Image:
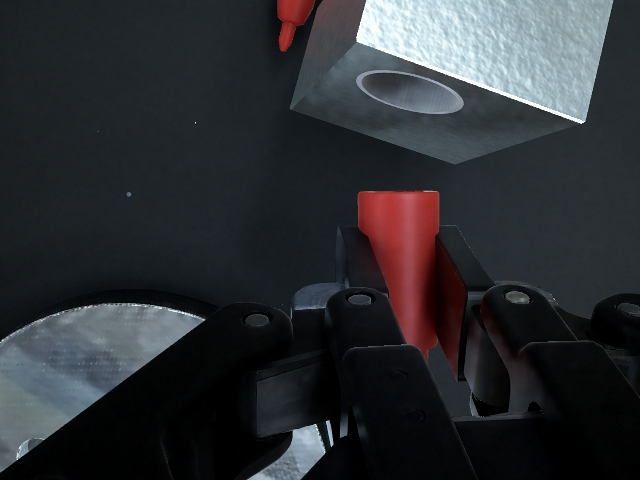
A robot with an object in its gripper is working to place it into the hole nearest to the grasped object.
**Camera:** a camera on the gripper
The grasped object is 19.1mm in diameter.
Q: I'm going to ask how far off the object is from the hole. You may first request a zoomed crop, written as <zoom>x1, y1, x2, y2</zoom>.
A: <zoom>220, 0, 560, 340</zoom>
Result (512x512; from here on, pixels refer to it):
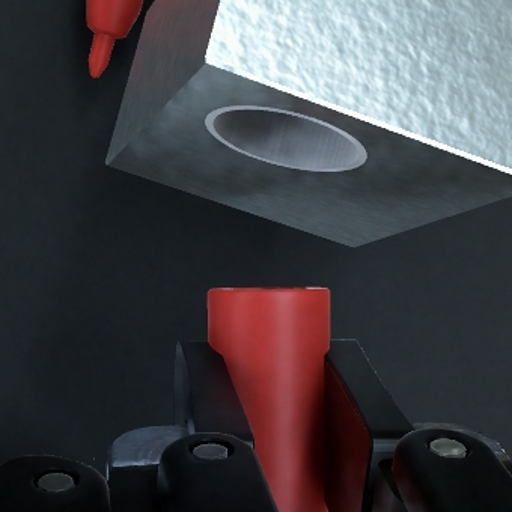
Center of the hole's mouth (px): (285, 140)
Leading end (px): (268, 288)
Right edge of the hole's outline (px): (358, 158)
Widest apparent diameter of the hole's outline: 149 px
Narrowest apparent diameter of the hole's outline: 49 px
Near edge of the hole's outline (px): (290, 114)
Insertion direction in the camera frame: [0.26, -0.96, 0.10]
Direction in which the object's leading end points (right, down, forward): [-0.01, -1.00, -0.09]
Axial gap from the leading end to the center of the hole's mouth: 22.5 mm
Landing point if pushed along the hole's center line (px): (303, 153)
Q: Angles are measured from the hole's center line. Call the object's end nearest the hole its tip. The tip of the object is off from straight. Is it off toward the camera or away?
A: toward
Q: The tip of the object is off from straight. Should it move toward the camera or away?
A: away
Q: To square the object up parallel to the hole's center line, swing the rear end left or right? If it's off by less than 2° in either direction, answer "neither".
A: Left
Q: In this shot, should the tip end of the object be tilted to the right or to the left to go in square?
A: It should be tilted to the right.
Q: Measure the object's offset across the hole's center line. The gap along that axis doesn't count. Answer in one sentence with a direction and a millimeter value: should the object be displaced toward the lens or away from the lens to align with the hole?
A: It should be displaced 4.0 mm toward the lens.
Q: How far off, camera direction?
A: 4.0 mm too far from the camera.
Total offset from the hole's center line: 5.2 mm
